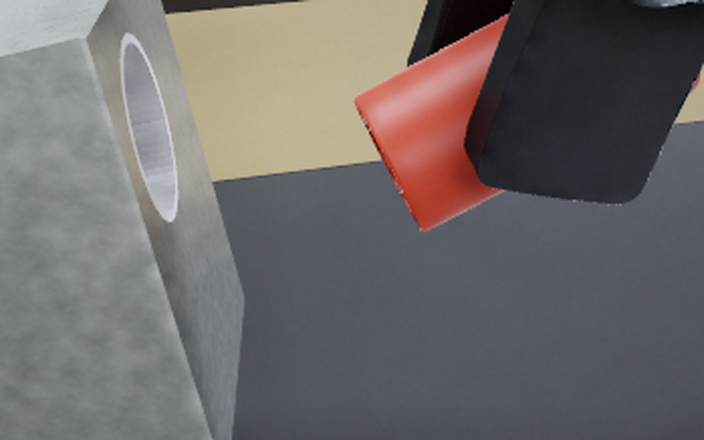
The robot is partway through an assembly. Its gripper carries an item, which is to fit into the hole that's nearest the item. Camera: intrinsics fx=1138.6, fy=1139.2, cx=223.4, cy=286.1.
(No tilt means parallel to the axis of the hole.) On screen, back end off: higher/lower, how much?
Higher, 16.0°
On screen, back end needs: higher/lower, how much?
Lower, 16.0°
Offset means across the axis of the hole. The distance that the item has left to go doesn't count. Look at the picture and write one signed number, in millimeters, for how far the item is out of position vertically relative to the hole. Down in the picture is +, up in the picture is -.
+11.2 mm
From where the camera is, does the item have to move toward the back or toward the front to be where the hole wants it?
back
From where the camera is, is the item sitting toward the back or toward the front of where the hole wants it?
front
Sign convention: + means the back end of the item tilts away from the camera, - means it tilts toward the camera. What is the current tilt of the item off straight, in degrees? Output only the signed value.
+2.9
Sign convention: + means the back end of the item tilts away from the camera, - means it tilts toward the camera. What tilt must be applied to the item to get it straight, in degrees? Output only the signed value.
-2.9
